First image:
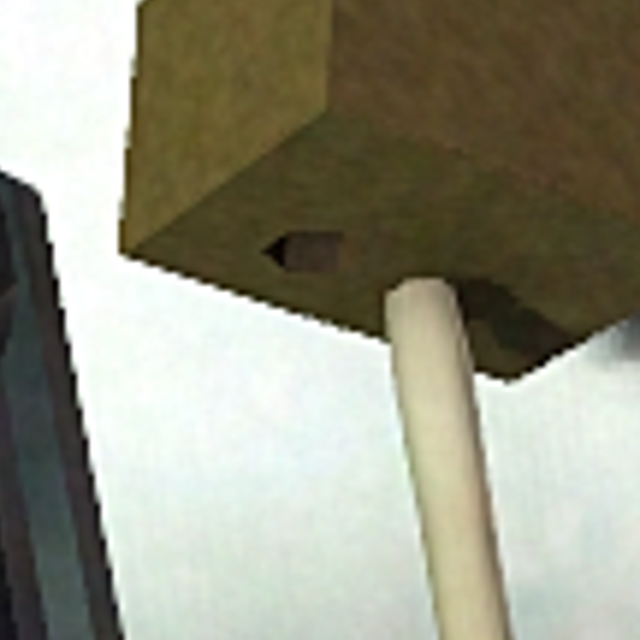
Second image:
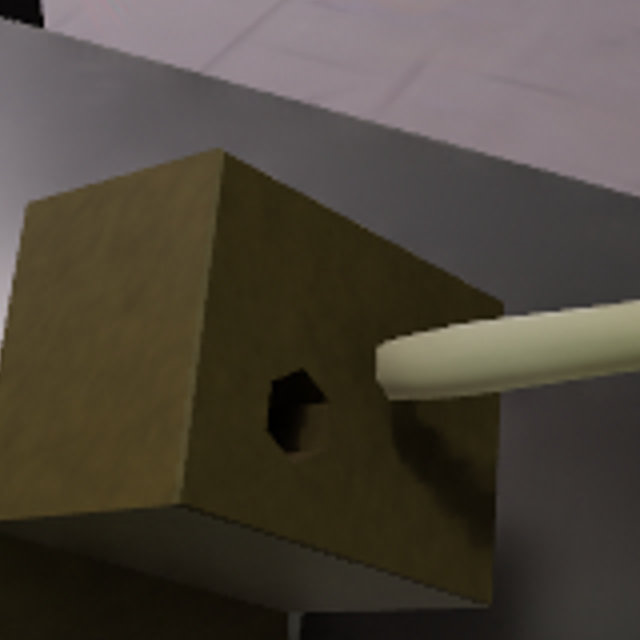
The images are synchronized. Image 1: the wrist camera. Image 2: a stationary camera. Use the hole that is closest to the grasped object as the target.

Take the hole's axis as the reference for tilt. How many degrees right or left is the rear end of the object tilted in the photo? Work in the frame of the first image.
9° right.
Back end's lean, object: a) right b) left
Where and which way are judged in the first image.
a
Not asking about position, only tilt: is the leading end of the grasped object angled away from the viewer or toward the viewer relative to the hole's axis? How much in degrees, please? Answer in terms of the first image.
toward, 3°
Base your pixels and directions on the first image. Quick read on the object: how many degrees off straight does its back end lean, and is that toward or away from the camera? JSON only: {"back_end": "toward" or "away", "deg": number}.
{"back_end": "away", "deg": 3}
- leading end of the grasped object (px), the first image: (417, 280)
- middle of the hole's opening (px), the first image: (314, 252)
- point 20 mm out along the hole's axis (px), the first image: (306, 459)
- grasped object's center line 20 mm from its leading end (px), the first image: (452, 490)
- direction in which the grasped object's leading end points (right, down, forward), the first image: [-0.21, -0.85, 0.48]
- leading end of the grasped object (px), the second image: (378, 371)
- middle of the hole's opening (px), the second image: (298, 415)
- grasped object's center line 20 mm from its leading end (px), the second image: (581, 343)
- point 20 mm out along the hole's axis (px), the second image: (482, 391)
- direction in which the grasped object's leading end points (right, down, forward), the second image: [-0.84, 0.20, 0.51]
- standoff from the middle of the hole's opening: 3 mm
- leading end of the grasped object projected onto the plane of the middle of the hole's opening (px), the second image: (353, 375)
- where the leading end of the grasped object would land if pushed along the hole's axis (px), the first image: (417, 250)
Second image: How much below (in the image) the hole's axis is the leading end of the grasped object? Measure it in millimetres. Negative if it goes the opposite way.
-3
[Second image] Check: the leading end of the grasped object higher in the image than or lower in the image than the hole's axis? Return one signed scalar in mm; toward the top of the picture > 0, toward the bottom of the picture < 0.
3
